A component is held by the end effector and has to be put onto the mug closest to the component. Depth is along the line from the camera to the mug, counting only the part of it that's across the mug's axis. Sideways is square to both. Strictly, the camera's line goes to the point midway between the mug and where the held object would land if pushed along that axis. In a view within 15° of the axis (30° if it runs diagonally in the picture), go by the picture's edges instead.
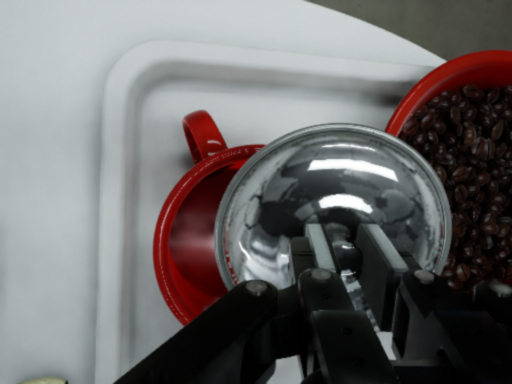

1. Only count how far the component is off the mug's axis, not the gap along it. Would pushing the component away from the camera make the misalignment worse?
Yes
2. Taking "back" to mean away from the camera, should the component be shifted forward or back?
forward
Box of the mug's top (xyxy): [154, 144, 359, 353]
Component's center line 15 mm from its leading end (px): [338, 255]
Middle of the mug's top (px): [261, 248]
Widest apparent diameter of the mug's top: 210 px
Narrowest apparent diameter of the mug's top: 201 px
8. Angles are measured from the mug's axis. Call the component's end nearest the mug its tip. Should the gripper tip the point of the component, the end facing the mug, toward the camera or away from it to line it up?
Toward the camera
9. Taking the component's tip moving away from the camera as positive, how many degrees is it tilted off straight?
4°
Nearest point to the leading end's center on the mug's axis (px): [271, 253]
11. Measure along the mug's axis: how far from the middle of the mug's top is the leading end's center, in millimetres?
Unclear when looking along the axis: roughly 11 to 31 mm. A side view would help.
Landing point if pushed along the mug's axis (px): [317, 235]
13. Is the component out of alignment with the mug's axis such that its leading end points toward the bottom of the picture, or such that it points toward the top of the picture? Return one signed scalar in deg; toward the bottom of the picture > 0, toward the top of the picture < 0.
-20
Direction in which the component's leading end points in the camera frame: [-0.02, -0.30, 0.96]
